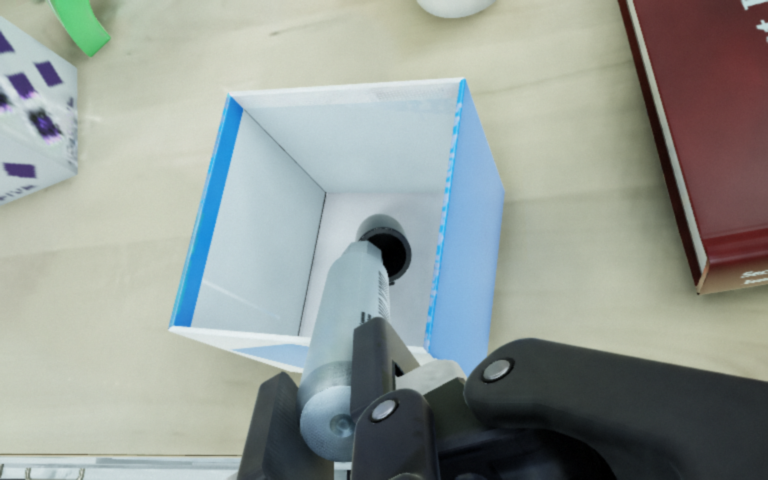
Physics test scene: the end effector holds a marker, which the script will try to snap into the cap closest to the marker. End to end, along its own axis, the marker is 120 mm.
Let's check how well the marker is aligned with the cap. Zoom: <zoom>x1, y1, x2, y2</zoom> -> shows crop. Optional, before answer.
<zoom>300, 180, 450, 330</zoom>
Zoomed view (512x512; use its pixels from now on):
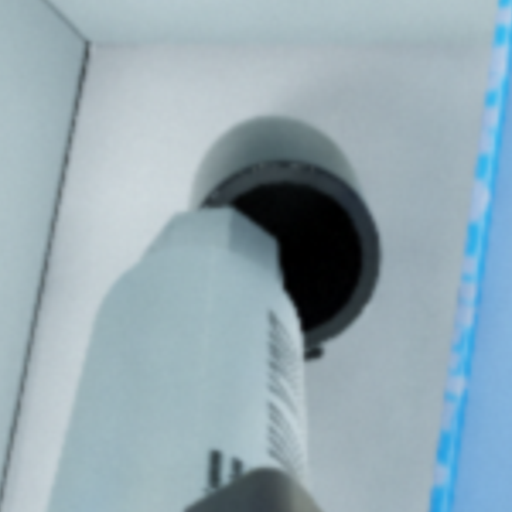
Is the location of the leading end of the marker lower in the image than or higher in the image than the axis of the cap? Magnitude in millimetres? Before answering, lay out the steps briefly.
Leading end at (212, 275), cap at (283, 259)
Gap along the axis ≈ 2.8 mm
Pushed straight in, it lands at (212, 269)
Its miss has a component of 9.6 px toward the bottom of the picture
Scale that way ≈ 8.66 px/mm
Offset = 9.6 / 8.66 = 1.1 mm
=> 1.1 mm lower
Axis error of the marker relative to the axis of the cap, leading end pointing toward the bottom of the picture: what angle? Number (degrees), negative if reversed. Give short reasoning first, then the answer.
Leading end at (212, 275)
50 mm back along its center line: (195, 437)
If it were straight, that would be at (213, 416)
The difference has a component of 20.9 px toward the bottom of the picture
At about 10.74 px/mm, that's 20.9 / 10.74 = 1.9 mm
Its tail end leans asin(1.9 / 50) = 2° that way, so its leading end points toward the top of the picture
=> -2
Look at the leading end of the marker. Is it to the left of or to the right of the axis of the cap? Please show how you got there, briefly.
Leading end at (212, 275), cap at (283, 259)
Gap along the axis ≈ 2.8 mm
Pushed straight in, it lands at (212, 269)
Its miss has a component of 71.5 px to the left
Scale that way ≈ 8.92 px/mm
Offset = 71.5 / 8.92 = 8.0 mm
=> Left
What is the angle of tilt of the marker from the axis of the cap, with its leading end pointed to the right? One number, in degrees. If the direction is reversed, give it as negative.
2
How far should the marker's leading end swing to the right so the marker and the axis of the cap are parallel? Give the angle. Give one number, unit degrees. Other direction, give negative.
-2
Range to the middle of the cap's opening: 24.8 cm
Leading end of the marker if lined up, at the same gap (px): (284, 265)
